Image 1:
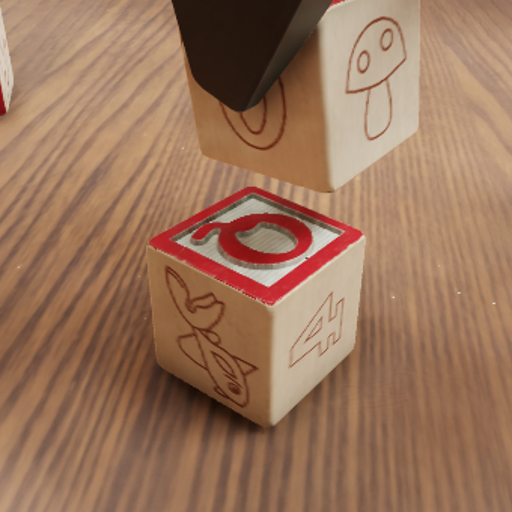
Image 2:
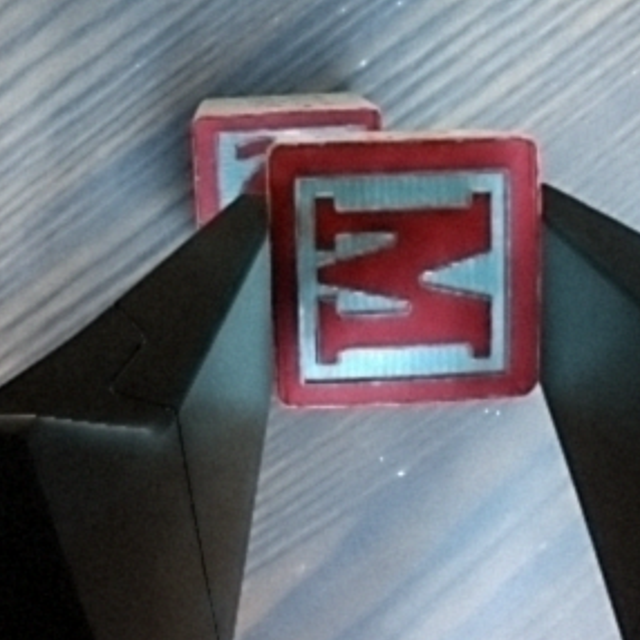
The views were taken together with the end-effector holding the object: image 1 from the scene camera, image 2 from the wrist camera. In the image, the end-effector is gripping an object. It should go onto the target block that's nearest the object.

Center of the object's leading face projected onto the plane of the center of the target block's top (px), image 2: x=369, y=213
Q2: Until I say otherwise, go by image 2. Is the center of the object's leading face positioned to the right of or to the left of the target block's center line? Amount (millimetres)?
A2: Right, 12.4 mm
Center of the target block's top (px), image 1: x=259, y=236
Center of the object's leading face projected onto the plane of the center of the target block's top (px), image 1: x=308, y=215
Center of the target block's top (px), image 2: x=291, y=204
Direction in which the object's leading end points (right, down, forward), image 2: [0.00, -0.03, 1.00]
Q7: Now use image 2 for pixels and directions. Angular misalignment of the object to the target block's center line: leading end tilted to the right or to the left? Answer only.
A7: Right
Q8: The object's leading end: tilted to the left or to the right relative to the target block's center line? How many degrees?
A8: Right, 4 degrees
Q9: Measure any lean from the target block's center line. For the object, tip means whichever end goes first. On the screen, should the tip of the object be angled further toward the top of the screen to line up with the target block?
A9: Yes
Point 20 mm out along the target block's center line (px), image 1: x=260, y=139
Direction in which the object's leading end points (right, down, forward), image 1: [0.02, 0.83, 0.55]
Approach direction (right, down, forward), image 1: [-0.10, 0.84, 0.54]
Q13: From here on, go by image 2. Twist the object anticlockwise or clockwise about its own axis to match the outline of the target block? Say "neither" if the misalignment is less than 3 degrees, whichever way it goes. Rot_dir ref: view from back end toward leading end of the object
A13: neither
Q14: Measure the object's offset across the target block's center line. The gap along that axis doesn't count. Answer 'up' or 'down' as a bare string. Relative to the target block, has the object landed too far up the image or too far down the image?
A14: down
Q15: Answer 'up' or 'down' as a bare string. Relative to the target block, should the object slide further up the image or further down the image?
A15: up
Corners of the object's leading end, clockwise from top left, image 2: x=275, y=134, x=487, y=128, x=489, y=333, x=283, y=342
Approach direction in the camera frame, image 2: [-0.08, -0.12, 0.99]
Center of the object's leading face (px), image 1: x=312, y=142
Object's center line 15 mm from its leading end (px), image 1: x=306, y=65
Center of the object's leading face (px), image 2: x=385, y=236
